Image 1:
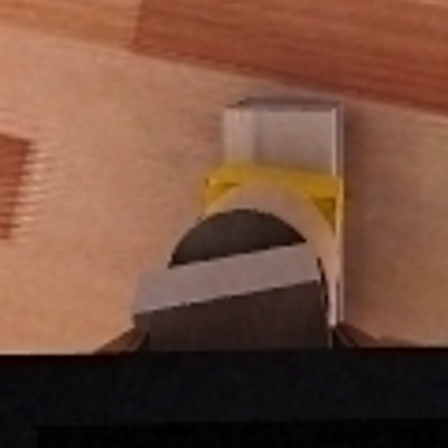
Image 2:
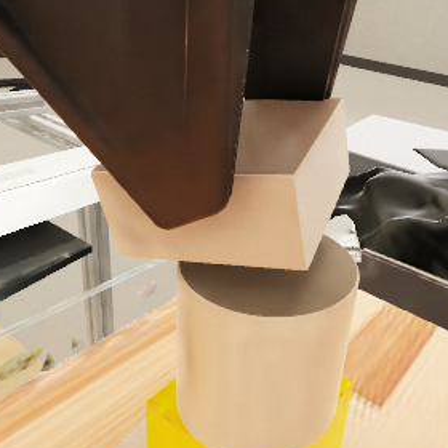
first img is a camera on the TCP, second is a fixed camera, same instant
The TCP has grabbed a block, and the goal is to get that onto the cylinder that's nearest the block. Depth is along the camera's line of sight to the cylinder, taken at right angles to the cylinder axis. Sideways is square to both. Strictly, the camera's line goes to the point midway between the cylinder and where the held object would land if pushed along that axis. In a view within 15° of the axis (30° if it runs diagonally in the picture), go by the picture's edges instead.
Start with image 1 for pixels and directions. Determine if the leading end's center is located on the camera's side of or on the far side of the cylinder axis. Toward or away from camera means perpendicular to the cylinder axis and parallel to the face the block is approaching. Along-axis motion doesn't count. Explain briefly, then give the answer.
Image 1: leading end at (240, 345), cylinder at (244, 299)
Image 2: leading end at (246, 211), cylinder at (270, 260)
Let g be the gap along the axis, d the offset away from image 1's camera, and s the offset to the right in image 1
s ≈ 2.7 mm
In image 1 it looks 6.2 mm out along the axis: 0.29 g + 0.96 d - 0.03 s = 6.2
In image 2 it looks 7.7 mm out along the axis: 0.85 g + 0.42 d - 0.31 s = 7.7
Solving: g = 8.0 mm, d = 4.1 mm
So: Far side
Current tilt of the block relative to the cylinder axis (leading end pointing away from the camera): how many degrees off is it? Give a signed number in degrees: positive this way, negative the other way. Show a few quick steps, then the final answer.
Leading end at (240, 345)
10 mm back along its center line: (241, 377)
If it were straight, that would be at (230, 366)
The difference has a component of 4.8 px away from the camera
At about 6.85 px/mm, that's 4.8 / 6.85 = 0.7 mm
Its back end leans asin(0.7 / 10) = 4° that way, so its leading end points towards the camera
So: -4
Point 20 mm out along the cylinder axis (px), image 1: (225, 335)
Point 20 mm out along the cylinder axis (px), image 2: (281, 147)
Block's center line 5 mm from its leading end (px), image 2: (241, 184)
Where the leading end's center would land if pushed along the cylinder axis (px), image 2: (243, 252)
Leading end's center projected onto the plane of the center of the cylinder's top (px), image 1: (247, 330)
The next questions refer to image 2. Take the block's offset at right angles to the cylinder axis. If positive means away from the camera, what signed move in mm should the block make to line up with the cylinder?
-1.8 mm
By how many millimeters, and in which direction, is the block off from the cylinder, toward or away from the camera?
1.8 mm away from the camera
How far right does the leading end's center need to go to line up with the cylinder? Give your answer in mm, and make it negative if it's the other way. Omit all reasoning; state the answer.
4.6
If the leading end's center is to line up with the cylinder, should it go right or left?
Right
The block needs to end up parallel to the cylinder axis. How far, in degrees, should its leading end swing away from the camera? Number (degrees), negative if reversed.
-4
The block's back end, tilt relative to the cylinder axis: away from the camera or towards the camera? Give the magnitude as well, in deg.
Towards, 4°
